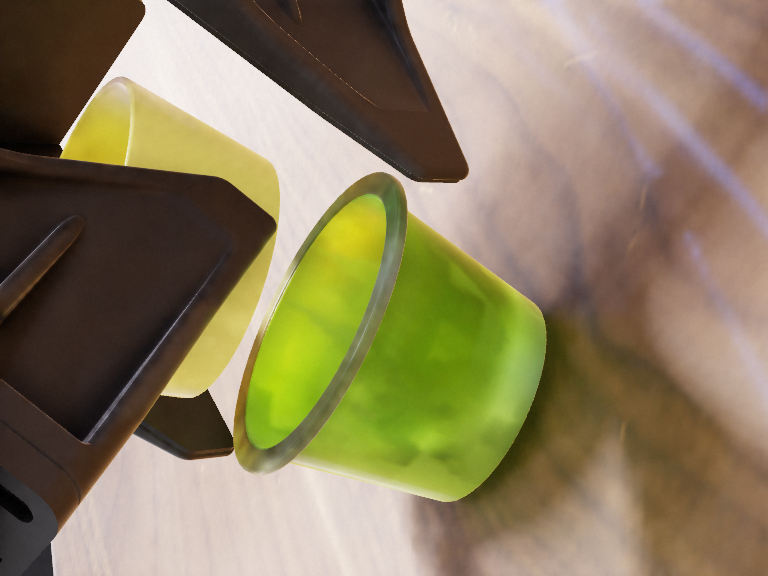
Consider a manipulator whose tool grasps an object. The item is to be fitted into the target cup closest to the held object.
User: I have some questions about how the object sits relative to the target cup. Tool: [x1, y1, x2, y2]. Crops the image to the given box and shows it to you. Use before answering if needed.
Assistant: [100, 50, 540, 490]
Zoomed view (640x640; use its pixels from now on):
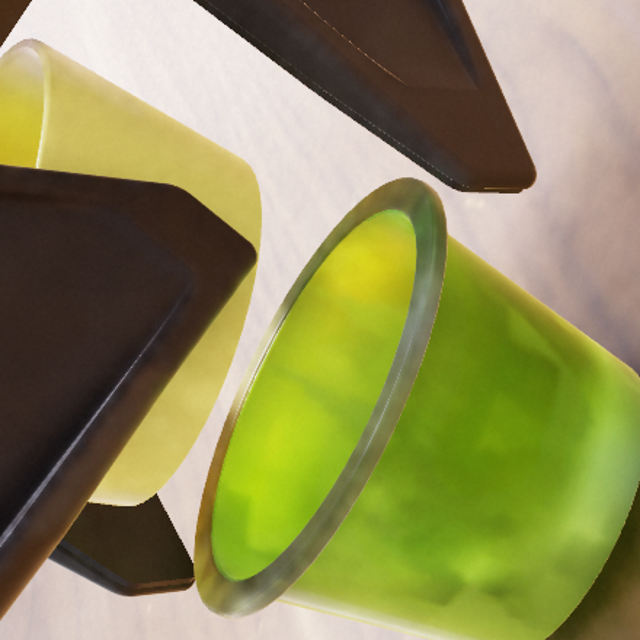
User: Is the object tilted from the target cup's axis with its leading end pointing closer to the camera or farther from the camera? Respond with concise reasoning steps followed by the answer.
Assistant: Leading end at (180,331)
10 mm back along its center line: (101,304)
If it were straight, that would be at (104,295)
The difference has a component of 1.1 px closer to the camera
At about 1.97 px/mm, that's 1.1 / 1.97 = 0.6 mm
Its tail end leans asin(0.6 / 10) = 3° that way, so its leading end points farther from the camera
Answer: Farther
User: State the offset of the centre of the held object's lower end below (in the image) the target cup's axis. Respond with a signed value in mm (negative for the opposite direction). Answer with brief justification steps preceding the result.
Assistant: Leading end at (180,331), target cup at (308,391)
Gap along the axis ≈ 17.0 mm
Pushed straight in, it lands at (307,390)
Its miss has a component of 0.6 px up in the image
Scale that way ≈ 8.49 px/mm
Offset = 0.6 / 8.49 = 0.1 mm
Answer: -0.1
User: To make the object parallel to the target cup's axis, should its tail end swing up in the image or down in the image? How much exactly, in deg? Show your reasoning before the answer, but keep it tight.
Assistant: Leading end at (180,331)
10 mm back along its center line: (101,304)
If it were straight, that would be at (104,295)
The difference has a component of 9.5 px down in the image
At about 8.72 px/mm, that's 9.5 / 8.72 = 1.1 mm
Its tail end leans asin(1.1 / 10) = 6° that way, so its leading end points up in the image
Answer: Up, 6°
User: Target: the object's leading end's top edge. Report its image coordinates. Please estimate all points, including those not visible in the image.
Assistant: (242,156)
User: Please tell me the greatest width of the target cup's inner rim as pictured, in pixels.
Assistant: 403 px
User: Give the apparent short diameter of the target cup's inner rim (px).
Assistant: 121 px
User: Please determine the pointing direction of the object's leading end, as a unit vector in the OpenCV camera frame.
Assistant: [0.87, 0.30, 0.38]
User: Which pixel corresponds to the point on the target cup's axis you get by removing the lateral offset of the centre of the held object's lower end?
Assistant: (181,332)
